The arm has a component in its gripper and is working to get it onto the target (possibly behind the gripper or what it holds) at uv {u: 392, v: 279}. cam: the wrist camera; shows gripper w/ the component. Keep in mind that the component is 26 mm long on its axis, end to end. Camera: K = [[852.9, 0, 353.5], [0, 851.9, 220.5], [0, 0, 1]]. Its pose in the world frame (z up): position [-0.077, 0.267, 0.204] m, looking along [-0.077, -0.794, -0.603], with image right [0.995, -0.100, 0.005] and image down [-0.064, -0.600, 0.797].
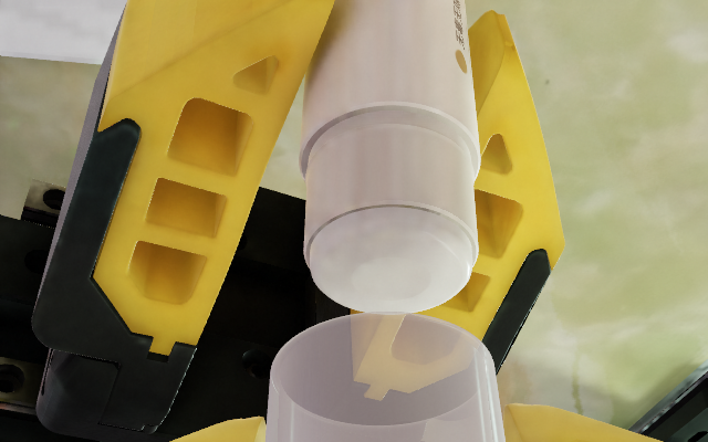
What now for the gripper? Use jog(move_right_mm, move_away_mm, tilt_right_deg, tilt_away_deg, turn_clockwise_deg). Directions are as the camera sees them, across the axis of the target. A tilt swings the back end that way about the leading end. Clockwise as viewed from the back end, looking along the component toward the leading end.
jog(1.6, 1.9, 0, 5, 0)
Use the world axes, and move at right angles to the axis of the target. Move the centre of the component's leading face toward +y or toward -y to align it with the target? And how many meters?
0.002 m -y
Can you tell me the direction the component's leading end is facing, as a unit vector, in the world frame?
[-0.01, -0.08, -1.00]
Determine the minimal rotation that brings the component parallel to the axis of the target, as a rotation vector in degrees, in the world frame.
[4, -1, 0]
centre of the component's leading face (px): (382, 374)
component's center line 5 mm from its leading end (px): (383, 413)
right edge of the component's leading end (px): (494, 370)
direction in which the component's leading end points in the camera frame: [-0.01, -0.75, 0.66]
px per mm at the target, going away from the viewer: 4.3
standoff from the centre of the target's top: 0.014 m
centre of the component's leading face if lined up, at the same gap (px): (396, 381)
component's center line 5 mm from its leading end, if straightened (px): (383, 415)
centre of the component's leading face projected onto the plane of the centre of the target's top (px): (379, 271)
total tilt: 5°
